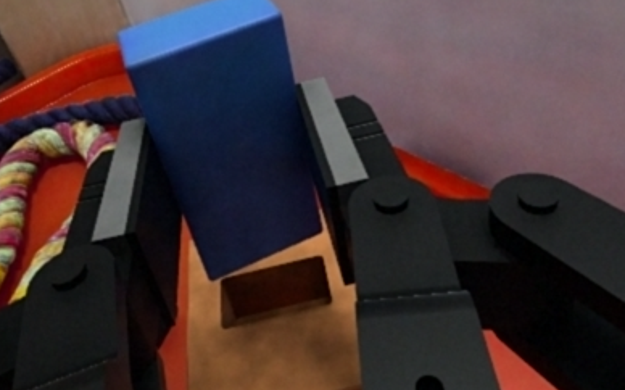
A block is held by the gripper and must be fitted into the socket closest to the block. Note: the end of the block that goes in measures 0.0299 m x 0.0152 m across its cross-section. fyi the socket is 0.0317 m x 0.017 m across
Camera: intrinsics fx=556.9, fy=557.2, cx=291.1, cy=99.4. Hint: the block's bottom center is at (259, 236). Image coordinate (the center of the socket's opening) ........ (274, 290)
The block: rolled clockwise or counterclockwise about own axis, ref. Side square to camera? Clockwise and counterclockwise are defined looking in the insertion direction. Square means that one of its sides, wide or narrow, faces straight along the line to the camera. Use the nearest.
Counterclockwise
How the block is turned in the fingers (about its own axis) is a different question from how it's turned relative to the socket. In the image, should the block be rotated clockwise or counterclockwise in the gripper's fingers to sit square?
clockwise
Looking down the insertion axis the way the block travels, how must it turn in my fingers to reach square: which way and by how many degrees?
Clockwise, 13 degrees
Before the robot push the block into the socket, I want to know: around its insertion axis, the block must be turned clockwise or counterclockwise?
Clockwise
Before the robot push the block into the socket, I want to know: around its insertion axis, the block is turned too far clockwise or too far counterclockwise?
Too far counterclockwise
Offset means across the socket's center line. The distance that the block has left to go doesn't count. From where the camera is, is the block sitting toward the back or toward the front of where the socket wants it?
front
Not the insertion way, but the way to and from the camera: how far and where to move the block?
5.6 mm farther from the camera
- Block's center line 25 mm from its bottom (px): (236, 162)
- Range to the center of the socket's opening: 16.9 cm
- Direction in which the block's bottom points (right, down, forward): [0.17, 0.80, 0.57]
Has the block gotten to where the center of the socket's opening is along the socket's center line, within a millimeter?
No
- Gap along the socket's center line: 29.2 mm
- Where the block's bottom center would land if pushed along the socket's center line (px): (281, 305)
